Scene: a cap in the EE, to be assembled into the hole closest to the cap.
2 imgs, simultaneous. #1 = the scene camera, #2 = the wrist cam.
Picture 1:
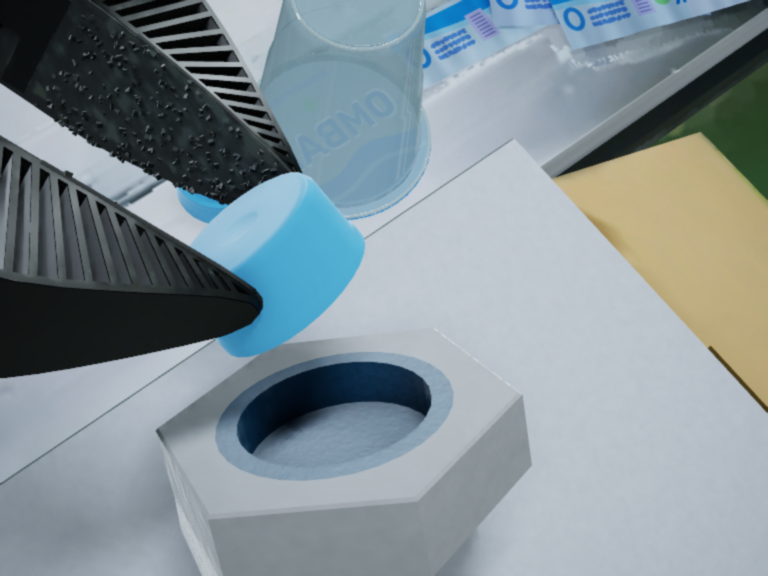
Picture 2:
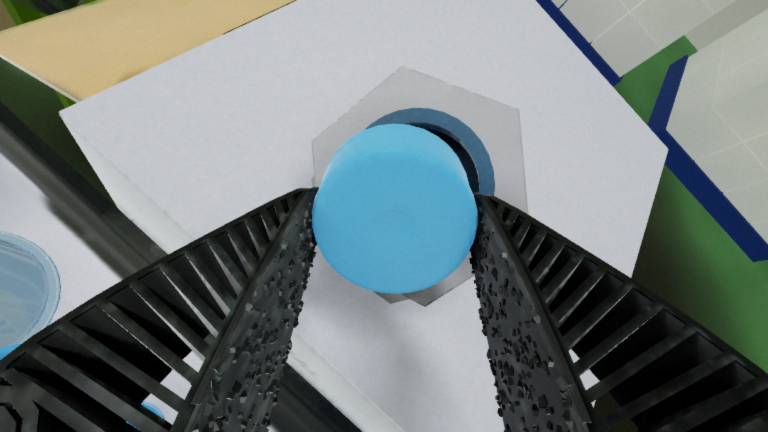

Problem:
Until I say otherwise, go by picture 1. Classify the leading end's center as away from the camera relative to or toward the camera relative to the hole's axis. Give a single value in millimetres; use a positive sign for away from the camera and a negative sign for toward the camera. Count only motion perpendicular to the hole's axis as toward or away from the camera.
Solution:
1.1

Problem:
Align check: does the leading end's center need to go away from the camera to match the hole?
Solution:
no

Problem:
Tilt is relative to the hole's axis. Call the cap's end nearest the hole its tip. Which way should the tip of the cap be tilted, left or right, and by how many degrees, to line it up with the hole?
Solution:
Left, 27 degrees

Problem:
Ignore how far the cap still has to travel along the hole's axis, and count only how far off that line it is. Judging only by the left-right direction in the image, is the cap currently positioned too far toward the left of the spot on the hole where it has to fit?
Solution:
Yes

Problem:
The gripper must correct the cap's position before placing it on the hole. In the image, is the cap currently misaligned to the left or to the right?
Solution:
To the left

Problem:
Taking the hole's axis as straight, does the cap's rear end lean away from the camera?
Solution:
no

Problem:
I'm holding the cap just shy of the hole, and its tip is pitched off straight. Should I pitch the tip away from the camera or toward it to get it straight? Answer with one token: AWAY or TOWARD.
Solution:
TOWARD
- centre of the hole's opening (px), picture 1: (333, 410)
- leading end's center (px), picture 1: (292, 290)
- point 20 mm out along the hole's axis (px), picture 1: (314, 319)
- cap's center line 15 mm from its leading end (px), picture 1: (242, 233)
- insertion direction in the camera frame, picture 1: [0.16, 0.90, 0.41]
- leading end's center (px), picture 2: (394, 196)
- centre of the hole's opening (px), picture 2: (413, 187)
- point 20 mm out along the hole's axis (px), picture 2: (400, 184)
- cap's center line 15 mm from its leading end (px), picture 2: (394, 228)
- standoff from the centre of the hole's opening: 26.4 mm
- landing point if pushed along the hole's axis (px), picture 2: (412, 197)
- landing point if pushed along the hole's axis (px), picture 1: (319, 410)

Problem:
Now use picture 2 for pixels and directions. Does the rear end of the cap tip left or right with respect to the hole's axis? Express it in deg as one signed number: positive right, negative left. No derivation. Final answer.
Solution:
11

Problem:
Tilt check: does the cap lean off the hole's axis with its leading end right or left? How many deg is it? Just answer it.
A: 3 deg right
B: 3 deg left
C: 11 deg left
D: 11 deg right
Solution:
C
